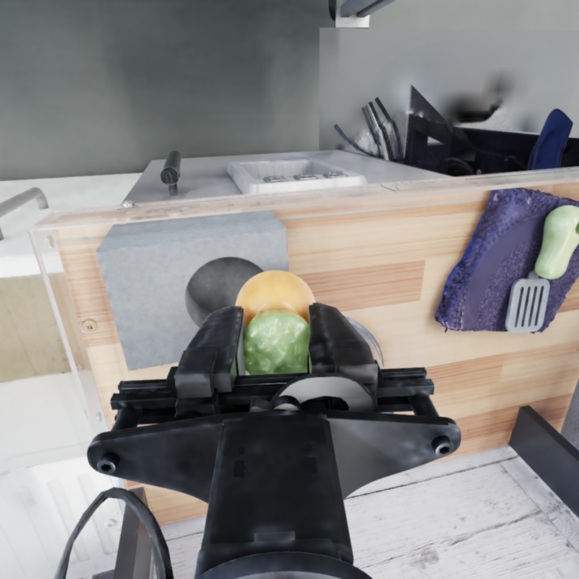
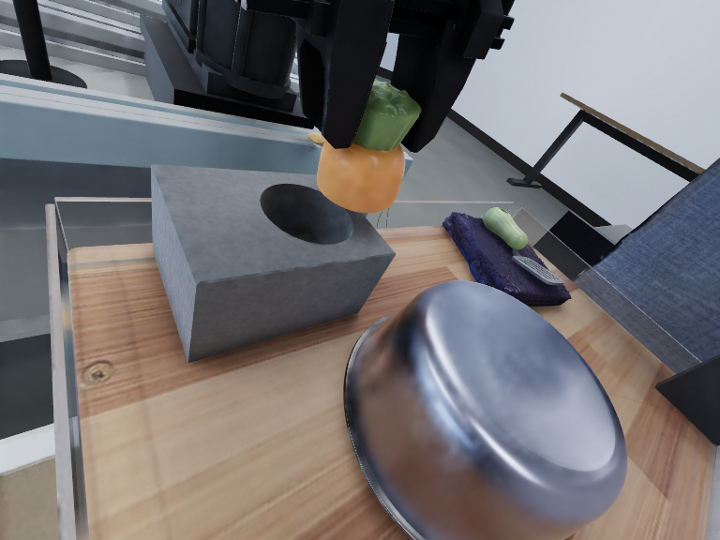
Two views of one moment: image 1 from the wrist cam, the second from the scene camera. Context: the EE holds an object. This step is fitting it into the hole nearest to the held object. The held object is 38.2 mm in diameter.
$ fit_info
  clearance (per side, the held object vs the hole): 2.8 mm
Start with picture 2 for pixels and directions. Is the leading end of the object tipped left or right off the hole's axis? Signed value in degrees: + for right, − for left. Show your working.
Leading end at [356, 189]
30 mm back along its center line: [372, 125]
If it were straight, that would be at [384, 127]
The difference has a component of 11.6 px left
At about 2.49 px/mm, that's 11.6 / 2.49 = 4.7 mm
Its tail end leans asin(4.7 / 30) = 9° that way, so its leading end points right
=> 9

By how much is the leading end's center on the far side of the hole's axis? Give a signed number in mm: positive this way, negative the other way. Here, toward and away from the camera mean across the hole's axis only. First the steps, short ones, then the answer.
Picture 2: leading end at [356, 189], hole at [308, 211]
Picture 1: leading end at [275, 305], hole at [229, 298]
Let g be the gap along the axis, d the offset away from picture 2's camera, and s the offset to the right in picture 2
s ≈ 16.1 mm
In picture 2 it looks 17.8 mm out along the axis: 0.85 g + 0.53 d - 0.03 s = 17.8
In picture 1 it looks 8.3 mm out along the axis: 0.43 g - 0.62 d + 0.66 s = 8.3
Solving: g = 13.4 mm, d = 13.0 mm
=> 13.0

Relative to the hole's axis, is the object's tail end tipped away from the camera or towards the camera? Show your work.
If it were straight, the object would be seen about 65° from end-on
It's seen about 58° from end-on
Its tail end leans 65 - 58 = 7° towards the camera, so its leading end points away from the camera
=> Towards
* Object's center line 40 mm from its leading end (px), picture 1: [276, 350]
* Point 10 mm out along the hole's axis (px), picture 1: [231, 307]
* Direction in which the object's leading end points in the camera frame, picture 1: [-0.04, -0.40, 0.92]
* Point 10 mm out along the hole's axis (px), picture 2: [315, 193]
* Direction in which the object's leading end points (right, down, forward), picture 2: [-0.23, 0.66, 0.71]
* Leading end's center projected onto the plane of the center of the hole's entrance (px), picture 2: [345, 212]
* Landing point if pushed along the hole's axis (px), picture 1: [270, 294]

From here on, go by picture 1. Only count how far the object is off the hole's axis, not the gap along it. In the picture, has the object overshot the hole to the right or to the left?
It has overshot to the right.

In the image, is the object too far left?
No
